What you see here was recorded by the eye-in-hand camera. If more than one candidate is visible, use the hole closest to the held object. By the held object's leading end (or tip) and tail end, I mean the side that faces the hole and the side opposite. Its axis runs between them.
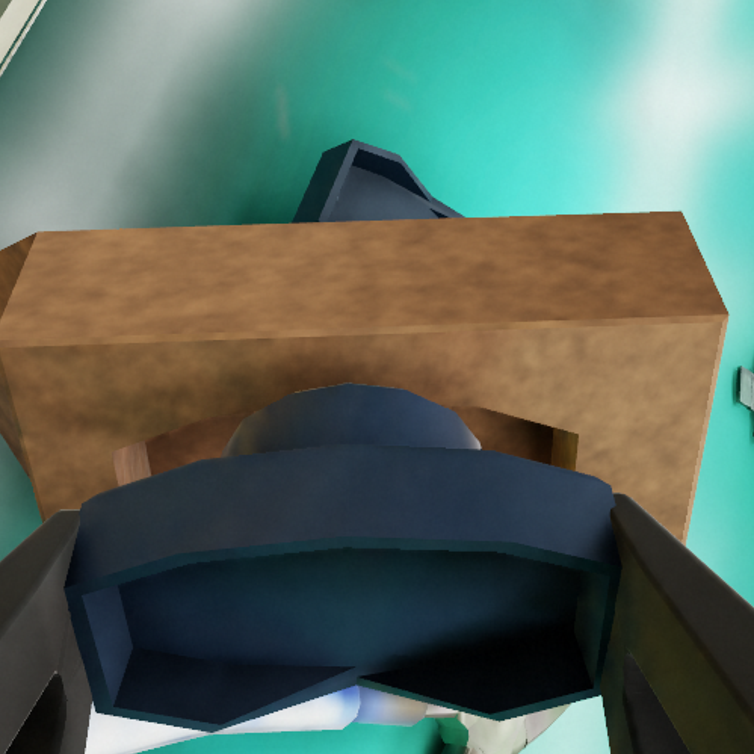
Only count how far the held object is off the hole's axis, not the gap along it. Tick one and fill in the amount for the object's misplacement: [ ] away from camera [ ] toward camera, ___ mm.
Toward camera, 17 mm
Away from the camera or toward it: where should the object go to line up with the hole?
Away from it
